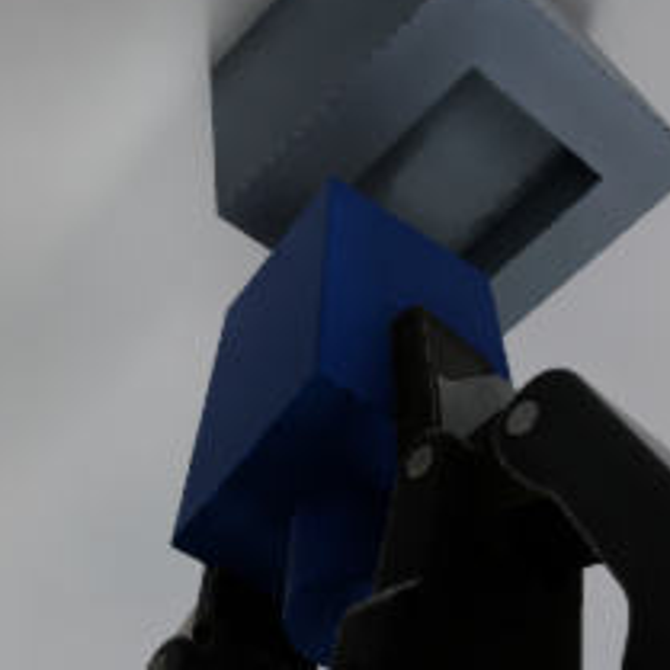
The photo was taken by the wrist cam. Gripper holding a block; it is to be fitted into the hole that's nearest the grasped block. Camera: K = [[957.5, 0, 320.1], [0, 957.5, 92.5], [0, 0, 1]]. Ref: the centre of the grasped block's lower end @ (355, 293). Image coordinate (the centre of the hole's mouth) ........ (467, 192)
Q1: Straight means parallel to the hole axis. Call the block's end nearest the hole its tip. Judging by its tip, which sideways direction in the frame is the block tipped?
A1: Right

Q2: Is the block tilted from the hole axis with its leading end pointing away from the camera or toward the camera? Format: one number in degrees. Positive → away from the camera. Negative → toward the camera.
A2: 9

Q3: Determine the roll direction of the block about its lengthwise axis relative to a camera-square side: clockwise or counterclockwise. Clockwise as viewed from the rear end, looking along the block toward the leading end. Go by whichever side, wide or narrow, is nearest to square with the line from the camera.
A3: clockwise

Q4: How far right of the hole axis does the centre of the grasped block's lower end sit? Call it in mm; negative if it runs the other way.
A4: -33.8

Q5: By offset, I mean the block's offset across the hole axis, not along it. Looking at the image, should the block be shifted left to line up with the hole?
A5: No

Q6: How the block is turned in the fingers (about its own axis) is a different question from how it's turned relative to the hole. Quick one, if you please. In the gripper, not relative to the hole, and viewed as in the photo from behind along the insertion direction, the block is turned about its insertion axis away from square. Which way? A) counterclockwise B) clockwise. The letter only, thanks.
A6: A

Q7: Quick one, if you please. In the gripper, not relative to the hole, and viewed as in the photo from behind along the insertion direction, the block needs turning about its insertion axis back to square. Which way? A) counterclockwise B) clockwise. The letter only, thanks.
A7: B

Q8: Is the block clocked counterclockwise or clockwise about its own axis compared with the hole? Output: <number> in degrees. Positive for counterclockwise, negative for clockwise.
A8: 8
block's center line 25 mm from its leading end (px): (354, 360)
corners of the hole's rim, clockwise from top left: (326, 207), (472, 65), (604, 178), (463, 303)
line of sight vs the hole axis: 37 deg
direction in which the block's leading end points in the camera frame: [0.05, -0.36, 0.93]
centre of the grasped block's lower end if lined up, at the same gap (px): (493, 248)
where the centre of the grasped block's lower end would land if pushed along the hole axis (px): (341, 234)
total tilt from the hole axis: 12 deg
